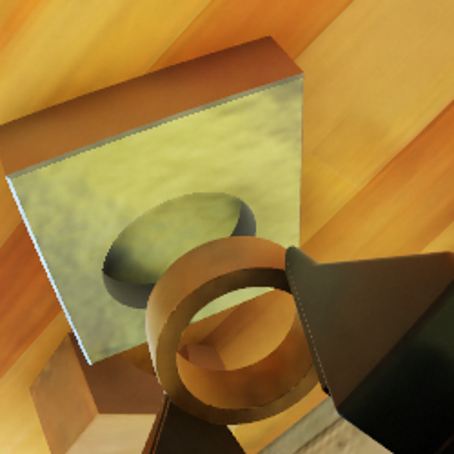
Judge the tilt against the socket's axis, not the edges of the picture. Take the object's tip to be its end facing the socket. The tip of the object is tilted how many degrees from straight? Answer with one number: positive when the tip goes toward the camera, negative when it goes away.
-25°

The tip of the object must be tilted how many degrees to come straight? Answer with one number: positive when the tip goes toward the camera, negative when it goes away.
+25°

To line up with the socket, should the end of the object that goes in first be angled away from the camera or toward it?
toward

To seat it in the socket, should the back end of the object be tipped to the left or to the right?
right

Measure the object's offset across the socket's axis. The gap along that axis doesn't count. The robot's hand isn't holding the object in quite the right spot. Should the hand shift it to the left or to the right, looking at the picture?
It should shift it to the left.

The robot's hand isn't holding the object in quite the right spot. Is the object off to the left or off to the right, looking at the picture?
It's off to the right.

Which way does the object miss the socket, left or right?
right
